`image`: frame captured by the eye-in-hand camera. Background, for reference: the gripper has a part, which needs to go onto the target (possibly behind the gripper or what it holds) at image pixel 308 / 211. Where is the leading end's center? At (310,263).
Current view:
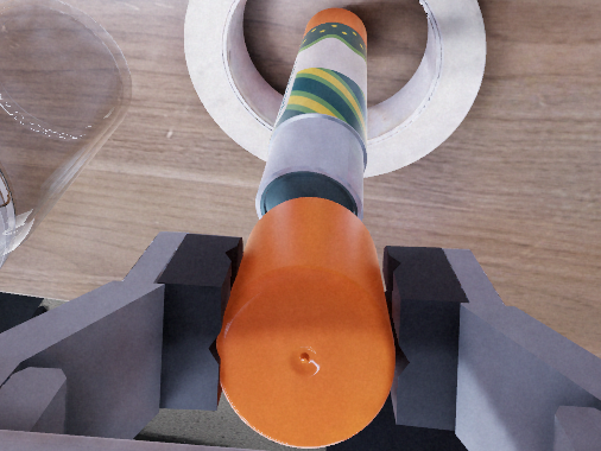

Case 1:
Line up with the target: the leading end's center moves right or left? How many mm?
Left, 2.0 mm
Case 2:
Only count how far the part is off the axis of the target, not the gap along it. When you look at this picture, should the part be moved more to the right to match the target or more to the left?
left
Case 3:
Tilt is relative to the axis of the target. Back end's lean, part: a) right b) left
a
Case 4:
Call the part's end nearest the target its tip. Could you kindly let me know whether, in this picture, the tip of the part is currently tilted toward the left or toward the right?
The tip is tilted toward the left.
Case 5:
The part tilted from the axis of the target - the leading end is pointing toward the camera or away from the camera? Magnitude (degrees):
Away, 20.6°
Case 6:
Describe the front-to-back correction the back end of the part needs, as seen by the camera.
Leaning away from the camera
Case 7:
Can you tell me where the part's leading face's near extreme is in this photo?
(319,197)
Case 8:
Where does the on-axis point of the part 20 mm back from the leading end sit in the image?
(305,339)
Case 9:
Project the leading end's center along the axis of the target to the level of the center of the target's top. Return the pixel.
(316,215)
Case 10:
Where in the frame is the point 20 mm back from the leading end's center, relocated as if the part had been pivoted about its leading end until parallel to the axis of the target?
(295,376)
